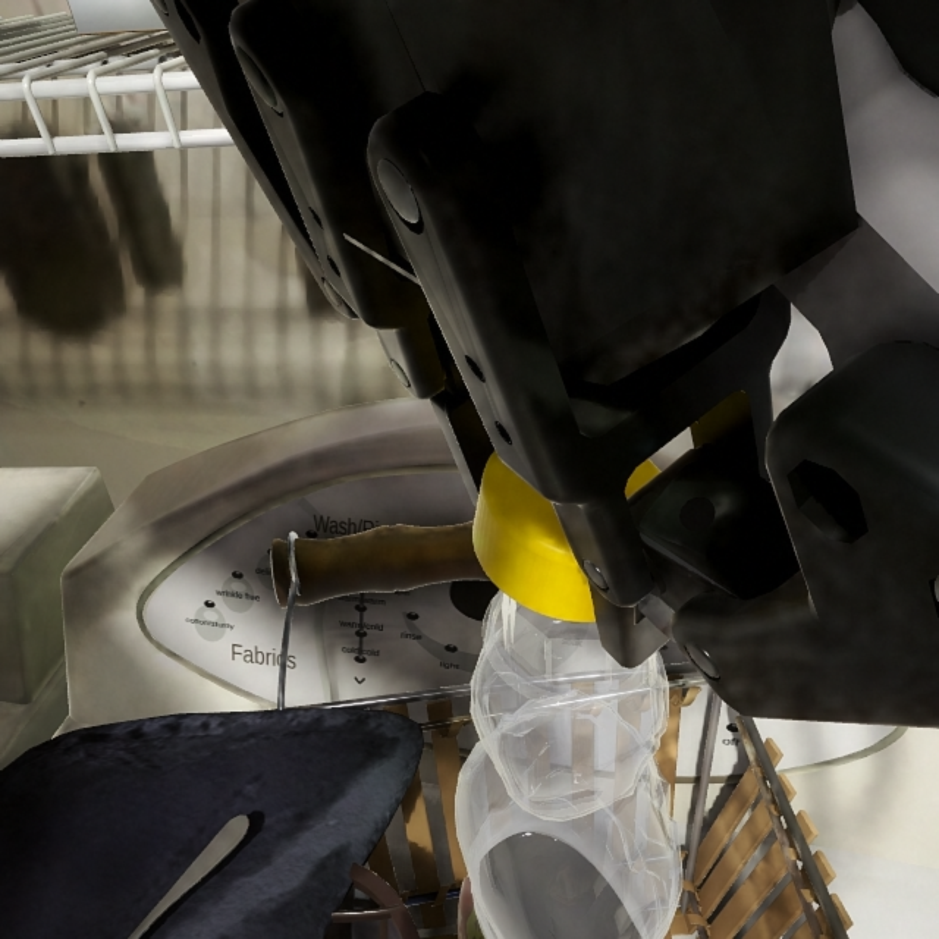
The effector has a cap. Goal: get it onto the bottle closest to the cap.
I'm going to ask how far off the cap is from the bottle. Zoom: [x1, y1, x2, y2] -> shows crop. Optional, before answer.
[430, 400, 760, 730]
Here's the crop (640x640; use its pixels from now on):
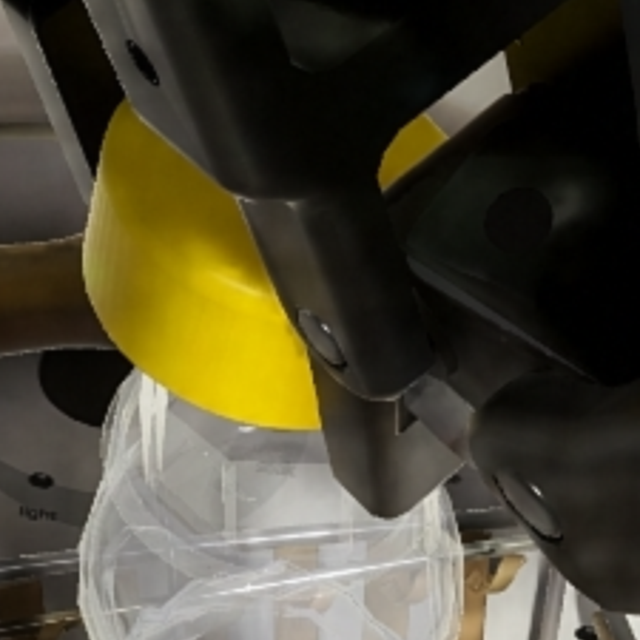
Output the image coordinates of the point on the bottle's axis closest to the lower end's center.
(289, 294)
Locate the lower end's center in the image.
(262, 282)
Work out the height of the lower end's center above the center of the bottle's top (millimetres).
9.1
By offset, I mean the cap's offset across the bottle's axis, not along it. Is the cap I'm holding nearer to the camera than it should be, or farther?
It's farther than it should be.
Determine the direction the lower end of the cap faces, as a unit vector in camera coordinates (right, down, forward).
[-0.13, 0.75, 0.65]
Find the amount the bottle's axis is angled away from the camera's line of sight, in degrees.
45
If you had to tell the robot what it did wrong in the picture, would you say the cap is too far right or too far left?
I'd say it's too far left.
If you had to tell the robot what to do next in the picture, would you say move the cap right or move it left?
I'd say move it right.
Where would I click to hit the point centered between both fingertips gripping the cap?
(298, 298)
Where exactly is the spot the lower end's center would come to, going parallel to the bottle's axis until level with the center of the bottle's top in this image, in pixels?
(263, 350)
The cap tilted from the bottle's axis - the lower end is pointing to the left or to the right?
left
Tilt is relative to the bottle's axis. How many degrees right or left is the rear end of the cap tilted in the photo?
13° right.
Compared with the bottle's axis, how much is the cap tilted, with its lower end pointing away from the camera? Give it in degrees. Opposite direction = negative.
3
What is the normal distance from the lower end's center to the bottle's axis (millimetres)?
3.0
